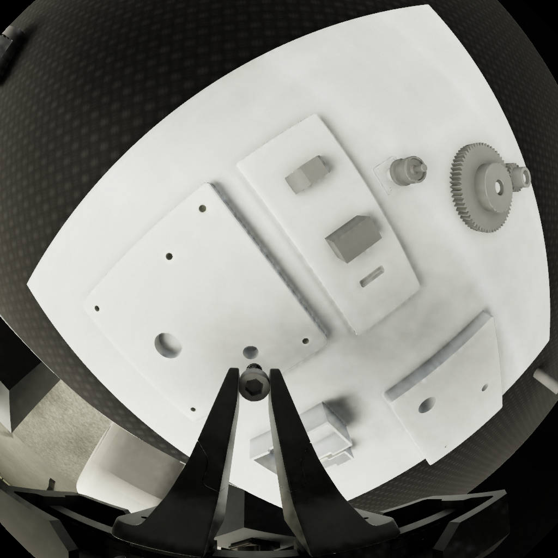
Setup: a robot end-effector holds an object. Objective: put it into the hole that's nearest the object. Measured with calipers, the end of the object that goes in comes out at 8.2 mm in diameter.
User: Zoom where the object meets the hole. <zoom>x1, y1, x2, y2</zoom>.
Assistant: <zoom>190, 340, 310, 460</zoom>
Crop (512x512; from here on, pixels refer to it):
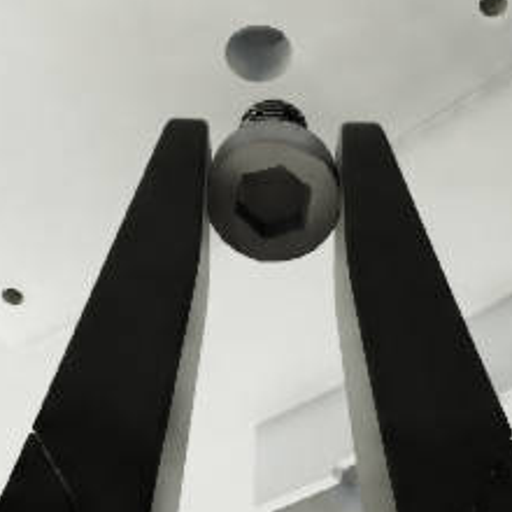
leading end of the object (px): x=273, y=131
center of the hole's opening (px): x=259, y=54
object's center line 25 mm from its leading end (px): x=273, y=193
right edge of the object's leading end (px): x=308, y=132
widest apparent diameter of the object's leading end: 70 px
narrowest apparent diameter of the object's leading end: 65 px
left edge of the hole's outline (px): x=225, y=52
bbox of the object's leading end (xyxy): [238, 98, 307, 163]
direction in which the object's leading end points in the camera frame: [-0.10, 0.11, 0.99]
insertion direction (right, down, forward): [-0.07, -0.26, 0.96]
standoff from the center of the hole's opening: 17.4 mm
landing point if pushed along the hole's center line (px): x=275, y=56
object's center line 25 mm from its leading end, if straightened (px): x=270, y=270
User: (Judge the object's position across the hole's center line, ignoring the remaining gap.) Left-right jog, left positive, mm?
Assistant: 2.1 mm
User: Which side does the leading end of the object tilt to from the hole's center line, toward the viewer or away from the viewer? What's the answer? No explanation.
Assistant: away
